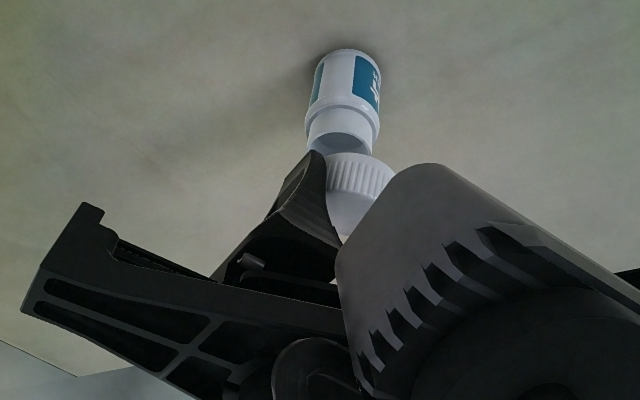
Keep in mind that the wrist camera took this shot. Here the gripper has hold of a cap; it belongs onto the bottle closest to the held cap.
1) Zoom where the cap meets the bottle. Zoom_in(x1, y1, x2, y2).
zoom_in(280, 60, 470, 250)
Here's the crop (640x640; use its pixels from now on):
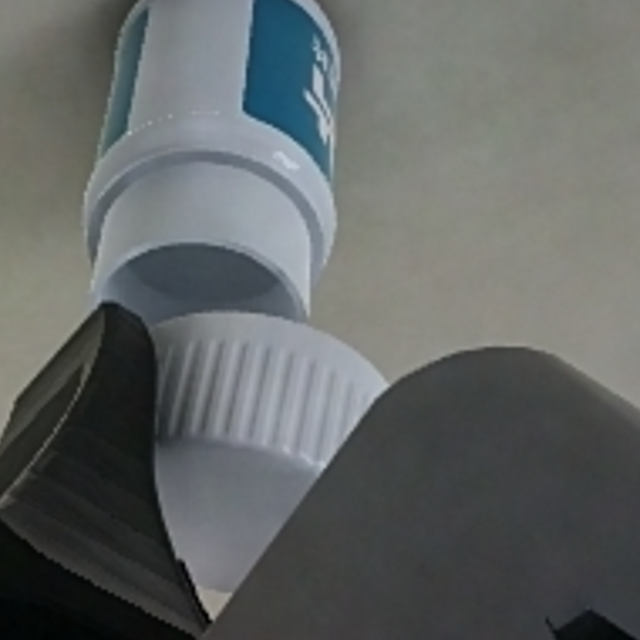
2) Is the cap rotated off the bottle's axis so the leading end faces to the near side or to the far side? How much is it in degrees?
11° to the near side
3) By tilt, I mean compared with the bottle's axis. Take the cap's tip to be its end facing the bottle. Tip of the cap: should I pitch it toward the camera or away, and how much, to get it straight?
Away, 11°
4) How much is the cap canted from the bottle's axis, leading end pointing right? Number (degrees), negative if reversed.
5
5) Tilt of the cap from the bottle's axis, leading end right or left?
Right
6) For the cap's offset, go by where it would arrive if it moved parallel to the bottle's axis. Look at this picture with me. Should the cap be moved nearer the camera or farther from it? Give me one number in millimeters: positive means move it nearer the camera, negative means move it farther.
-8.9 mm
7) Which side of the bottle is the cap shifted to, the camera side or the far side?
The camera side, 8.9 mm.
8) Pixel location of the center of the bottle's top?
(196, 324)
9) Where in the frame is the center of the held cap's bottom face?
(253, 403)
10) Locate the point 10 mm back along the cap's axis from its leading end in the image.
(240, 469)
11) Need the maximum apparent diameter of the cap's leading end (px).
290
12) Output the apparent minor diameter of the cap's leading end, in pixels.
168
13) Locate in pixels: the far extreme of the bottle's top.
(190, 404)
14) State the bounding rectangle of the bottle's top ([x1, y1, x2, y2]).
[86, 235, 307, 404]
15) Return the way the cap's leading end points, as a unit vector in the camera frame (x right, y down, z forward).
[0.20, -0.82, 0.53]
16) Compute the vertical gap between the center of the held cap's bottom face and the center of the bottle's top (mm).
23.8
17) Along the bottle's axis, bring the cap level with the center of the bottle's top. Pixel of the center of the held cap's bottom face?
(262, 280)
